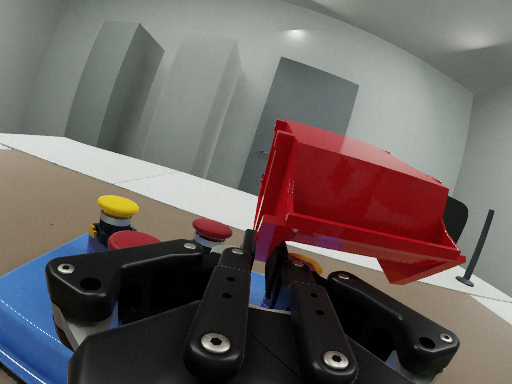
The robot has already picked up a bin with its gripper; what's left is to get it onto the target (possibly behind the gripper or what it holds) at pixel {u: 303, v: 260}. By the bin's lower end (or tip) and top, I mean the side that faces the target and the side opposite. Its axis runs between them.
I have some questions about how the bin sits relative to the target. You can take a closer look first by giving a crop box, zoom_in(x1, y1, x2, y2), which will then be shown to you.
zoom_in(230, 70, 470, 310)
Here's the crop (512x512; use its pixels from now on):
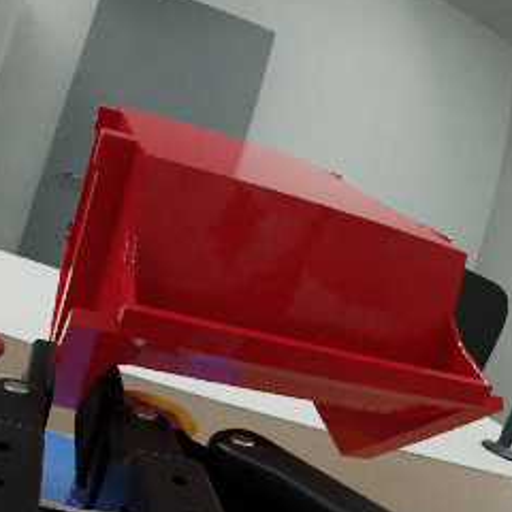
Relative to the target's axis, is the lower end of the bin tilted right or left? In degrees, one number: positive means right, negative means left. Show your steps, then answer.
Lower end at (188, 330)
50 mm back along its center line: (227, 215)
If it were straight, that would be at (228, 213)
The difference has a component of 0.8 px left
At about 2.55 px/mm, that's 0.8 / 2.55 = 0.3 mm
Its top leans asin(0.3 / 50) = 0° that way
So: 0
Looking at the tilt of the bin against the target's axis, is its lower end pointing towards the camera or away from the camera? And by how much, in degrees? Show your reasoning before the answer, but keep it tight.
If it were straight, the bin would be seen about 80° from end-on
It's seen about 66° from end-on
Its top leans 80 - 66 = 14° towards the camera, so its lower end points away from the camera
So: 14 deg away
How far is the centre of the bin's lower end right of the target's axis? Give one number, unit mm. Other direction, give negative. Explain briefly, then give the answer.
Lower end at (188, 330), target at (157, 406)
Gap along the axis ≈ 33.7 mm
Pushed straight on, it lands at (159, 404)
Its miss has a component of 1.7 px right
Scale that way ≈ 2.38 px/mm
Offset = 1.7 / 2.38 = 0.7 mm
So: 0.7
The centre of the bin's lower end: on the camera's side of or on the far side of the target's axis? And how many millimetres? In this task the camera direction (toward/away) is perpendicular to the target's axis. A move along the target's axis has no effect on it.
Can't tell exactly from this view: somewhere between 7.0 mm to the camera's side and 6.0 mm to the far side. A closer look or another angle would help.
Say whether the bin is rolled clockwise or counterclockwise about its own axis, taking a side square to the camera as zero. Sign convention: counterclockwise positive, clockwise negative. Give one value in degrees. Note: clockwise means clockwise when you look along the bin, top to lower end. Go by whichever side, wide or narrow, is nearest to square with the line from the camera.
17
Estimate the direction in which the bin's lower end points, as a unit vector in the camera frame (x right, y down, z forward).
[-0.22, 0.91, 0.35]
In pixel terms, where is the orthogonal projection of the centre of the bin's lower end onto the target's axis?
(185, 331)
